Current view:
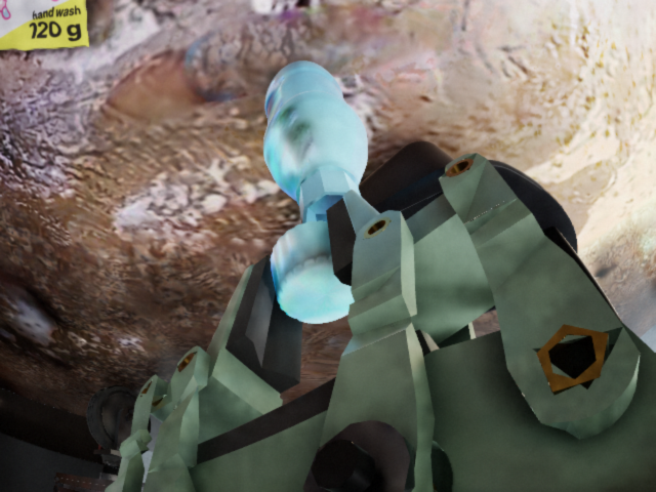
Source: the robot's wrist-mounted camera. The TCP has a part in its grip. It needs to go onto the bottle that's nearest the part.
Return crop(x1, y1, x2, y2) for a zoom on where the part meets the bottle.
crop(150, 190, 360, 400)
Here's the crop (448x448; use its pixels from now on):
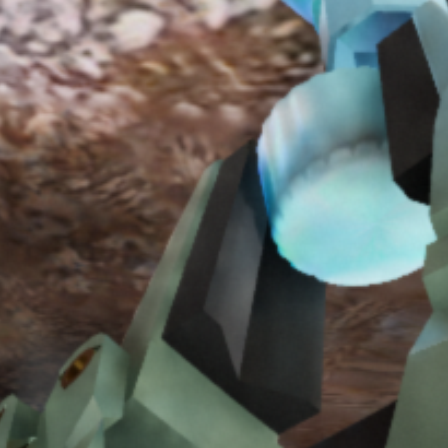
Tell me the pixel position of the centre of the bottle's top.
[392, 59]
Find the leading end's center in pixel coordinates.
[349, 143]
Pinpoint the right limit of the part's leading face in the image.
[438, 119]
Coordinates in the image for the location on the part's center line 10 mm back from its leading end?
[361, 181]
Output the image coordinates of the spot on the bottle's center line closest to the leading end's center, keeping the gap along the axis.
[408, 127]
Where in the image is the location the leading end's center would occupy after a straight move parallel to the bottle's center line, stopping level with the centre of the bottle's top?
[338, 73]
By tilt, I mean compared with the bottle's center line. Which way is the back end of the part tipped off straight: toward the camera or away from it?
The back end is tipped toward the camera.
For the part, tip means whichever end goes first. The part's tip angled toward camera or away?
away
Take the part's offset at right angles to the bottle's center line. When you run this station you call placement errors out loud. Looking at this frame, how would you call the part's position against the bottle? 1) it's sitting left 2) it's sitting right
1
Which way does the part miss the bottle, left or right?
left
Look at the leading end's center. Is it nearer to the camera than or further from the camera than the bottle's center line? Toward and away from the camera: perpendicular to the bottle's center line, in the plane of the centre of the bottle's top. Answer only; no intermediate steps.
Further
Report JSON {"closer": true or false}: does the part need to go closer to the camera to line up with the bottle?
{"closer": true}
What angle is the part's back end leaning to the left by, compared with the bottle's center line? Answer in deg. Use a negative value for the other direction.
-6
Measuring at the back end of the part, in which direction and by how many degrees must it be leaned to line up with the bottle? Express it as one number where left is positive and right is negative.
+6°
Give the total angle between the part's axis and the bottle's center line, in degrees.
9
